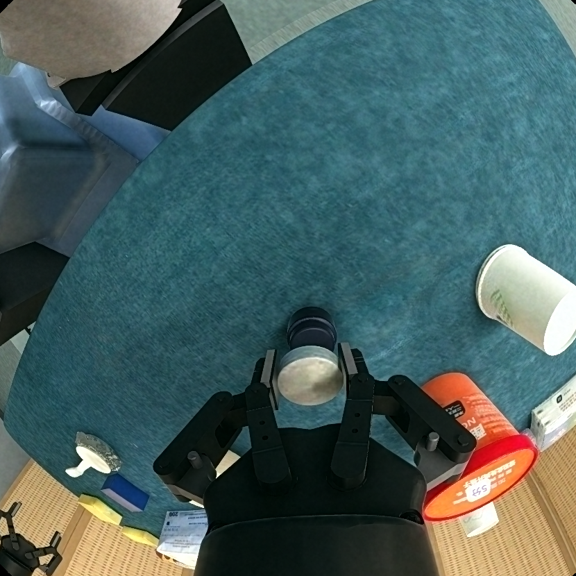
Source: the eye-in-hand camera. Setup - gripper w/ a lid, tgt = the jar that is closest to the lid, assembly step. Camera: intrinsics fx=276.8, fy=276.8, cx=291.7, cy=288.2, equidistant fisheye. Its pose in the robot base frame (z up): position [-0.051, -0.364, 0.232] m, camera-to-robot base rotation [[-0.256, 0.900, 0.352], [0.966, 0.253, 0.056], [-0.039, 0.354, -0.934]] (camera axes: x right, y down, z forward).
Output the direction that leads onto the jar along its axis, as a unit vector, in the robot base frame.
[0.00, 0.00, -1.00]
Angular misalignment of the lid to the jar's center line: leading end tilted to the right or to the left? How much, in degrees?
1 deg left
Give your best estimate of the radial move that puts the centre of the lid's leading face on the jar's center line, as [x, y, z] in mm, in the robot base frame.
[4.5, 3.9, 0.0]
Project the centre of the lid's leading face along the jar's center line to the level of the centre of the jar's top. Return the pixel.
(309, 341)
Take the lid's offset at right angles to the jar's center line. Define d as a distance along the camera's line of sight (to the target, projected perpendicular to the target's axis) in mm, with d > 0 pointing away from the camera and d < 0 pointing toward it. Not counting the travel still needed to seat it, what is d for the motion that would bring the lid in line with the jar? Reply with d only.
5.6
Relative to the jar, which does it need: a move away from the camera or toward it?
away
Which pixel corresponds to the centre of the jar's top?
(312, 347)
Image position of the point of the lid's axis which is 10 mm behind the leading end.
(310, 381)
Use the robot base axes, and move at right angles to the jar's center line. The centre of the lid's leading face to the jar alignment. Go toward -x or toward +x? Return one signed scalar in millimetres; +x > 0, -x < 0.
+4.5
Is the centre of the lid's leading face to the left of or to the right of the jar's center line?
Left
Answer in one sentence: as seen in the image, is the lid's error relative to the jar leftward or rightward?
Its error is leftward.
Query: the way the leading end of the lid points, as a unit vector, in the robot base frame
[-0.05, -0.03, -1.00]
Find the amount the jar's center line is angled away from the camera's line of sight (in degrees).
33
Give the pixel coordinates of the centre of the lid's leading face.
(309, 370)
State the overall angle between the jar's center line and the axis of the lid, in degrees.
3
